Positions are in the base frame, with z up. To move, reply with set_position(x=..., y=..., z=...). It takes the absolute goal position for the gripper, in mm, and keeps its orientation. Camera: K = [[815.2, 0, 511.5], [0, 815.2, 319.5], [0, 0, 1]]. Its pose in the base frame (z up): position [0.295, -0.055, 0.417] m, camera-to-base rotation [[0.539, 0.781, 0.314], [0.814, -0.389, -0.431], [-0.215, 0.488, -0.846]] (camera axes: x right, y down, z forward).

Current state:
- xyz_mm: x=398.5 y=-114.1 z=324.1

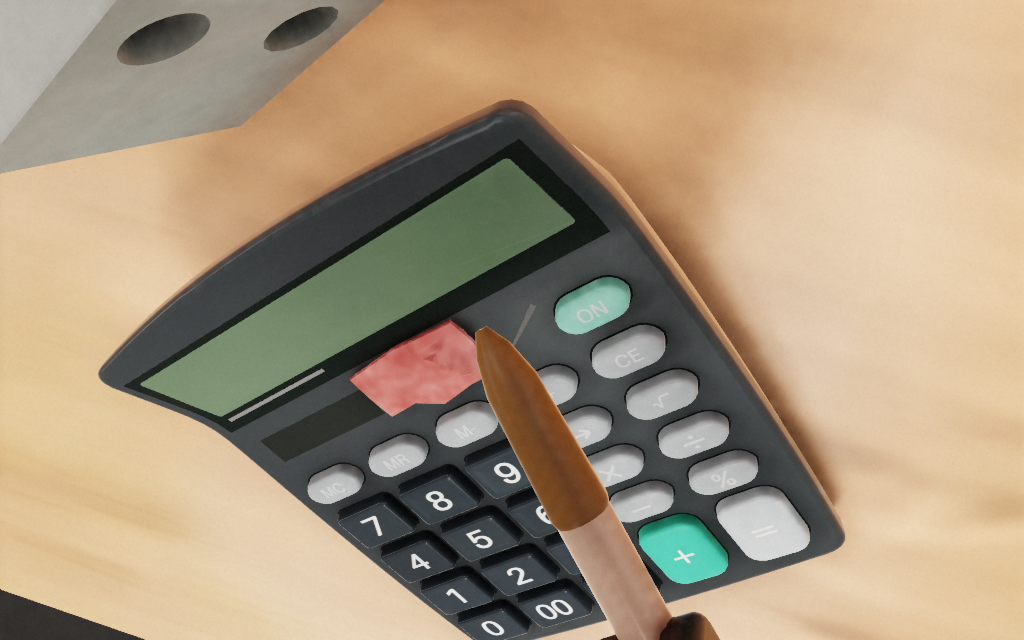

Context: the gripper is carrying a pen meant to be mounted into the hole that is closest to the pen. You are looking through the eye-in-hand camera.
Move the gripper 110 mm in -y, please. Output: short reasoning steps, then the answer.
Now at x=398.5 y=-114.1 z=324.1
Move by x=0.0 y=-110.0 z=0.0
x: 398.5 + 0.0 = 398.5
y: -114.1 - 110.0 = -224.1
z: 324.1 + 0.0 = 324.1
Answer: set_position(x=398.5, y=-224.1, z=324.1)
